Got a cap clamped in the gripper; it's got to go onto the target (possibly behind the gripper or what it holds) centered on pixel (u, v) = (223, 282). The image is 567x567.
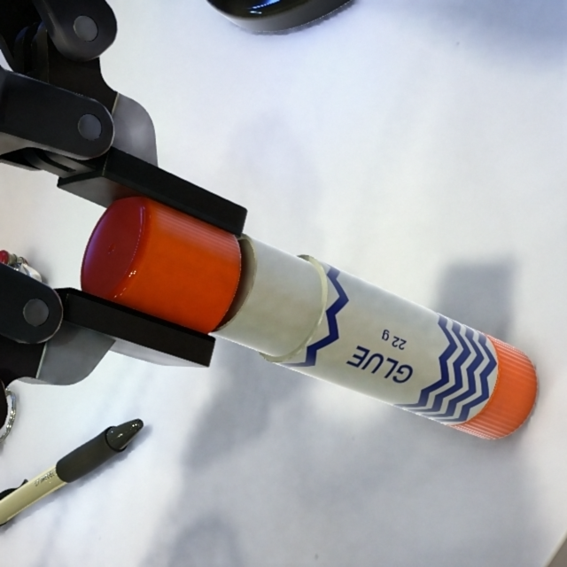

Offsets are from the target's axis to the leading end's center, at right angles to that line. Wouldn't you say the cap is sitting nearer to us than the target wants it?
No
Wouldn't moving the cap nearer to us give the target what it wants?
Yes
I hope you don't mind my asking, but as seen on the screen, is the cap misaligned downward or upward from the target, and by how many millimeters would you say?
Downward, 2.3 mm
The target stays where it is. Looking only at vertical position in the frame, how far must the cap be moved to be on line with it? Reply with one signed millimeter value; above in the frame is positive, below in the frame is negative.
+2.3 mm
